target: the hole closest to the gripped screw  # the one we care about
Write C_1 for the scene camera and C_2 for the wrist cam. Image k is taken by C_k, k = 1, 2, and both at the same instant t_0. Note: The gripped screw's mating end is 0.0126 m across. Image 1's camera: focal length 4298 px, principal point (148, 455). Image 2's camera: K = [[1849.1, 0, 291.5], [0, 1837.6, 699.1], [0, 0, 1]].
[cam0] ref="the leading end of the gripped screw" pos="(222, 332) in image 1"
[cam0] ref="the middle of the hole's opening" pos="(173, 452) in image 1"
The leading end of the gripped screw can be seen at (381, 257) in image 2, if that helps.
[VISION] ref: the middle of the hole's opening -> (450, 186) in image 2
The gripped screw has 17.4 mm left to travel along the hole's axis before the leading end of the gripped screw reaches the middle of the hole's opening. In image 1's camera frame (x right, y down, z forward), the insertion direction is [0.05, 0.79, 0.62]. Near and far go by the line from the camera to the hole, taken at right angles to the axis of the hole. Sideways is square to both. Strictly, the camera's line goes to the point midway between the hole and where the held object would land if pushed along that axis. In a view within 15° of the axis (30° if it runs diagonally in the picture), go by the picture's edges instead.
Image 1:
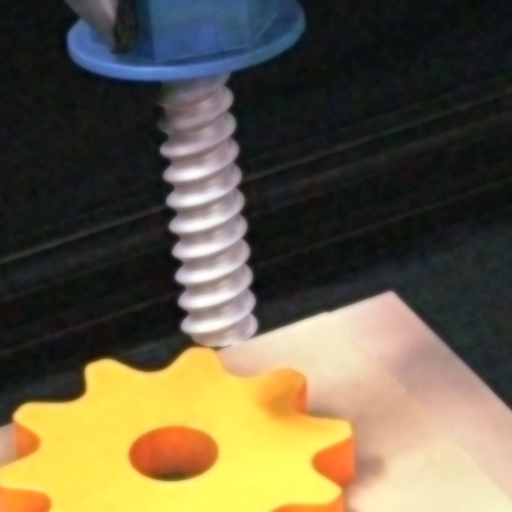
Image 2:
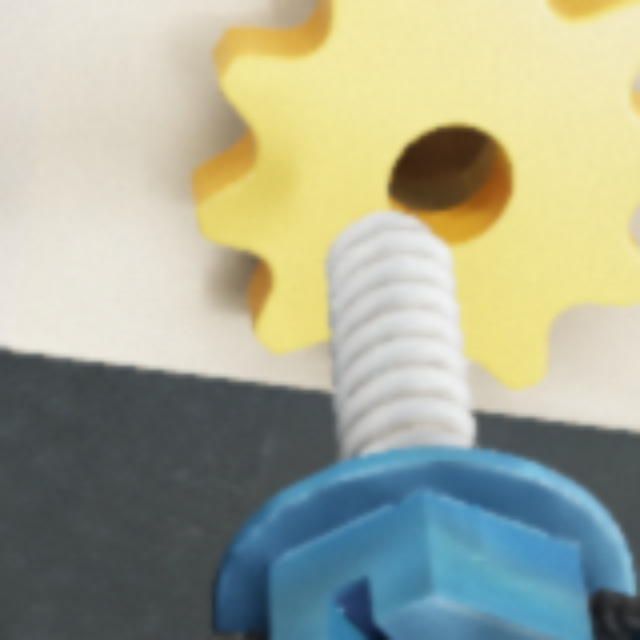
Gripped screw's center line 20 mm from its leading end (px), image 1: (208, 207)
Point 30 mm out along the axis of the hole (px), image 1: (163, 289)
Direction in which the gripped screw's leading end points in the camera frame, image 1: [0.11, 0.89, 0.43]
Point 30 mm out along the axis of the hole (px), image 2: (509, 312)
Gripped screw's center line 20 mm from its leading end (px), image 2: (393, 389)
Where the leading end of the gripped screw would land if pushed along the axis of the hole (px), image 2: (355, 187)
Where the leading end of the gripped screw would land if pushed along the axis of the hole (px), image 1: (227, 425)
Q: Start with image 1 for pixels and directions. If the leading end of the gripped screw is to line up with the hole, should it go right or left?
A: Left
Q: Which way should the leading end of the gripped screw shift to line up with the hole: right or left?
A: Left
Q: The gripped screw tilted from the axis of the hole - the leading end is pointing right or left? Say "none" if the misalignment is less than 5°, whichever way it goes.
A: none
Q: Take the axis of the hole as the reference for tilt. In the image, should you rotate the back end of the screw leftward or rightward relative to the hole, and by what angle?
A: Rightward, 3°
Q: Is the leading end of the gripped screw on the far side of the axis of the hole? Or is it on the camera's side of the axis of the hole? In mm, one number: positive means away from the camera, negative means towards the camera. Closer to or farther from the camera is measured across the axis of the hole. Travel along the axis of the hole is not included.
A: 5.9
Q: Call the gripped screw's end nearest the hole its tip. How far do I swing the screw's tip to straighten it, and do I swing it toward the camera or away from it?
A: 12°, away from the camera
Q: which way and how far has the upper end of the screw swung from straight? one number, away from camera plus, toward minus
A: +12°
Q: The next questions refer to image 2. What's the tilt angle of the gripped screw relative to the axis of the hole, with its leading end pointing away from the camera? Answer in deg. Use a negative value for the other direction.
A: -9
